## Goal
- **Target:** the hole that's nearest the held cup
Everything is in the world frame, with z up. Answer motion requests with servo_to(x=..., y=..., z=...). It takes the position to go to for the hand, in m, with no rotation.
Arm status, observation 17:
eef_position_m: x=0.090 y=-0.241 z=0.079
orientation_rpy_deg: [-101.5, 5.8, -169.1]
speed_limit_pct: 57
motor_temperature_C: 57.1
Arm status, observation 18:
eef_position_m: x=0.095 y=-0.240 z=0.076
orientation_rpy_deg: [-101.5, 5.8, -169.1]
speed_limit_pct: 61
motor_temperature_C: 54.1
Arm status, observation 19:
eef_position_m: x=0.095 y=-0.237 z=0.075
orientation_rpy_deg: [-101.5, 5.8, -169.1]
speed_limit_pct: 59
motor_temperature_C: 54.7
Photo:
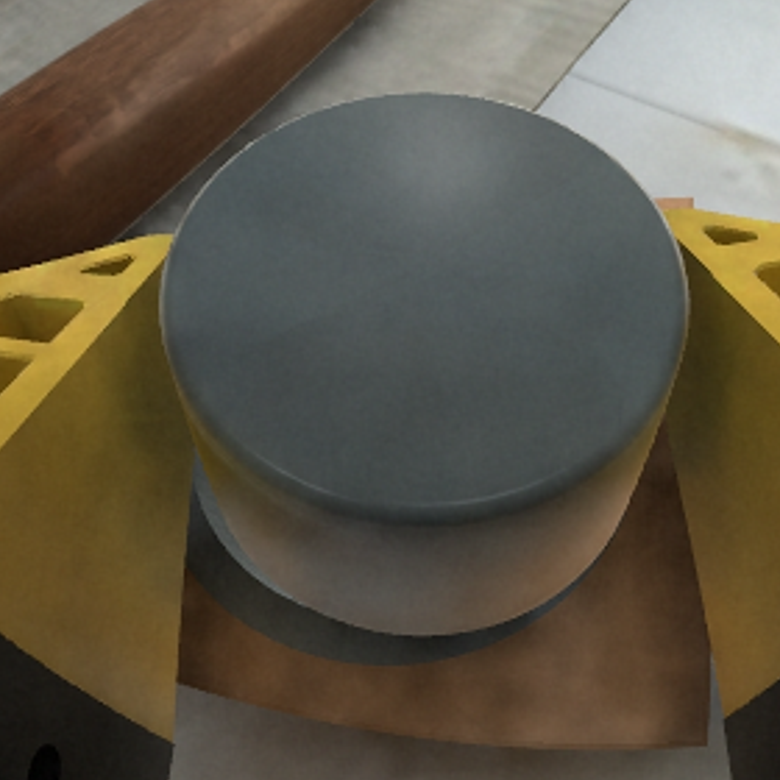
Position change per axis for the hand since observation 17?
x=0.005 y=0.004 z=-0.004
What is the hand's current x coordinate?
0.095
